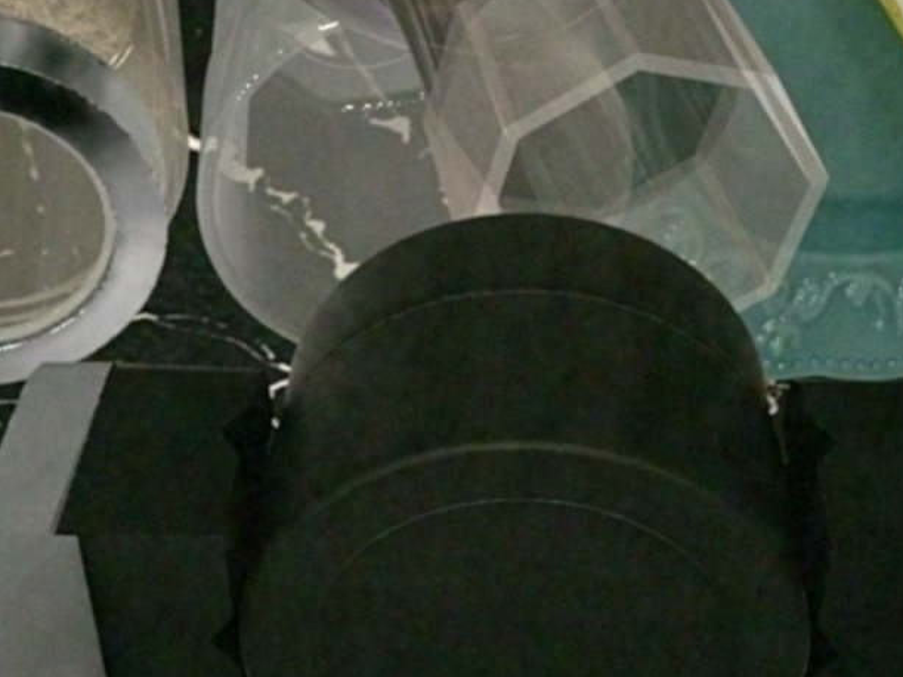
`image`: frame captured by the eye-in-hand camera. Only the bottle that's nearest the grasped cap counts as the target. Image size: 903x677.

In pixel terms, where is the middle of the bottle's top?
(647, 215)

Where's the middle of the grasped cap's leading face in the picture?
(525, 407)

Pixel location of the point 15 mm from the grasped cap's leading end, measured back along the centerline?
(523, 561)

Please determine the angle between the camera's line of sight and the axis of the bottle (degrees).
39

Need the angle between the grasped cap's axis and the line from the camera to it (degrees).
40

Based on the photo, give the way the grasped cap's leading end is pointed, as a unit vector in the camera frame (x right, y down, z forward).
[0.04, -0.57, 0.82]

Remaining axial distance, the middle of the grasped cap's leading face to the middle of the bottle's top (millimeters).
17 mm

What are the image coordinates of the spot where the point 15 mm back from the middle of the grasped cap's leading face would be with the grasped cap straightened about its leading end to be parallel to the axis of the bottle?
(574, 564)

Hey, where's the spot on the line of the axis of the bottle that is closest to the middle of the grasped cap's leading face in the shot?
(709, 350)

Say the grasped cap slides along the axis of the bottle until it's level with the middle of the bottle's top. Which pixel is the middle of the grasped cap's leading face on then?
(481, 266)

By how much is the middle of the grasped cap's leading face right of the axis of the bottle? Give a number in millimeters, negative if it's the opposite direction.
-13

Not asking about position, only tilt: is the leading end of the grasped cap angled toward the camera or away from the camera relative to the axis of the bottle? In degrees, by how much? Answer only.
6° away

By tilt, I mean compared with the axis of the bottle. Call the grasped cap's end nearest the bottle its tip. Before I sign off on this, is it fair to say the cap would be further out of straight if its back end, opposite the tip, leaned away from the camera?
No

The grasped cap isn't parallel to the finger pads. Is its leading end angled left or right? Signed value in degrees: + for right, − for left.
0
